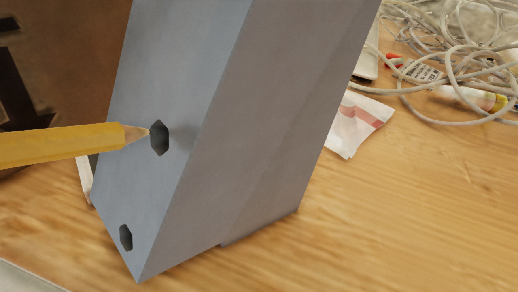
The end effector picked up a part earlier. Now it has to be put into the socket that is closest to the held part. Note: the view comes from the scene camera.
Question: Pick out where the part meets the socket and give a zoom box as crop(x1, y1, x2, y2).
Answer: crop(30, 50, 200, 220)
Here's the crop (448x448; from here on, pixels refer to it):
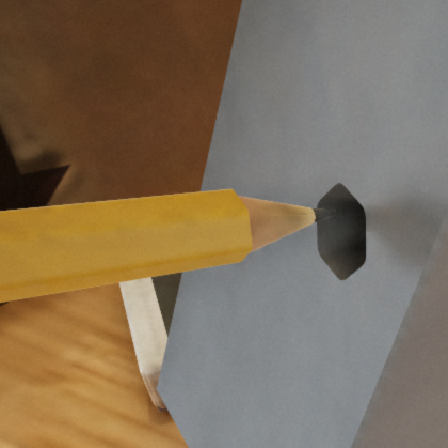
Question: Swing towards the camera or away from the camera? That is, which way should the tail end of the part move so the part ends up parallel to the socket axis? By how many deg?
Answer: Towards, 3 degrees
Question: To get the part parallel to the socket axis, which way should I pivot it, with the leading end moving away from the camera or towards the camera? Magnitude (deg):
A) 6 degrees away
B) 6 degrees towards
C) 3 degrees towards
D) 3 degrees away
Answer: D
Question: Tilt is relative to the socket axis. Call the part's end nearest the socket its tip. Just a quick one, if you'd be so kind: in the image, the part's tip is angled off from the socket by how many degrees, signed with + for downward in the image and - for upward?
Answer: -3°
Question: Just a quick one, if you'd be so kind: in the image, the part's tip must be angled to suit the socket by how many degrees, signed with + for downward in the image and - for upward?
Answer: +3°
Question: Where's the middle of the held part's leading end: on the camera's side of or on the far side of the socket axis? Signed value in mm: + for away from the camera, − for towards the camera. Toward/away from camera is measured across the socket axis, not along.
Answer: -1.7
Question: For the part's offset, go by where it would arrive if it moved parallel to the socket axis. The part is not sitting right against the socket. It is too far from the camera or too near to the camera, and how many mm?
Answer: Too near to the camera, by 1.7 mm.
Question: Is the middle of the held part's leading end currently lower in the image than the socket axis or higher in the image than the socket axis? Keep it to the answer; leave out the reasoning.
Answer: Higher
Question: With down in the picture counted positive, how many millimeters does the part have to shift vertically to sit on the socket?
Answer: 2.4 mm
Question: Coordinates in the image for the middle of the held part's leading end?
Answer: [335, 212]
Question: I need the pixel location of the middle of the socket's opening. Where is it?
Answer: [340, 232]
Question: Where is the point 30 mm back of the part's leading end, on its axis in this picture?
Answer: [31, 252]
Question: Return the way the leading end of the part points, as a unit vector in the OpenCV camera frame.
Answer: [0.66, -0.16, 0.74]
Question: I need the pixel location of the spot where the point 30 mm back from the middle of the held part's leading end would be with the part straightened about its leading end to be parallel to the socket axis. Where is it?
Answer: [31, 232]
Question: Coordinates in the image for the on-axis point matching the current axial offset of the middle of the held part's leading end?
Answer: [330, 233]
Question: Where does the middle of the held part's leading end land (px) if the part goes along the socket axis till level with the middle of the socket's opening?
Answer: [346, 211]
